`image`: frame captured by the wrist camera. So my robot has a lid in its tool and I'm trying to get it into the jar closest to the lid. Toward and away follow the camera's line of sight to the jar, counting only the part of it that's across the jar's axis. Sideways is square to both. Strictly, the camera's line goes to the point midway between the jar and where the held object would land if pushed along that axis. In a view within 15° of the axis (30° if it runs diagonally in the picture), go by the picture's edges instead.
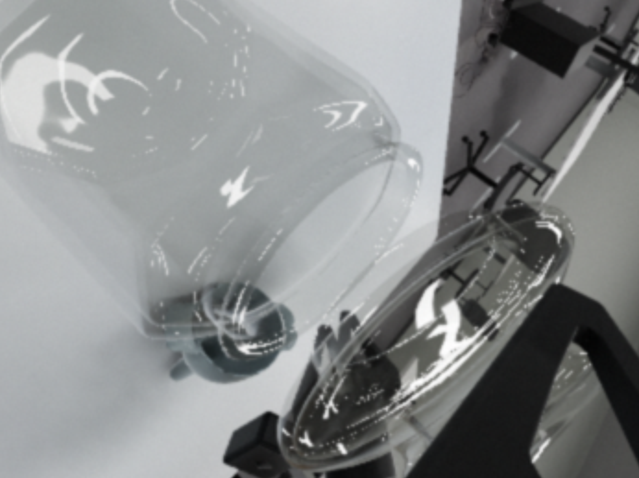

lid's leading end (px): (417, 291)
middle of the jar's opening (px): (343, 250)
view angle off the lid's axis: 68 degrees
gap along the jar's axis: 36 mm
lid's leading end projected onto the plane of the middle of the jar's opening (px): (334, 222)
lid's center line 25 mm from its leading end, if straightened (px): (481, 344)
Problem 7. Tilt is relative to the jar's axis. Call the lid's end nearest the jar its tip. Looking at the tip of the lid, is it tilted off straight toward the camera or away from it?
Away
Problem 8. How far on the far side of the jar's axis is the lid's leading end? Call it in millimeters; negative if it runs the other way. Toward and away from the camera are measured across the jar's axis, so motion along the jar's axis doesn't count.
-24
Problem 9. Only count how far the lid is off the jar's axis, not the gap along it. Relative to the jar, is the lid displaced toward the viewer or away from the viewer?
Toward the viewer
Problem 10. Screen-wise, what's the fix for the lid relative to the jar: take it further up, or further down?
Take it further down on the screen.
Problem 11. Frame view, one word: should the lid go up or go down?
down
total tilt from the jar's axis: 18 degrees
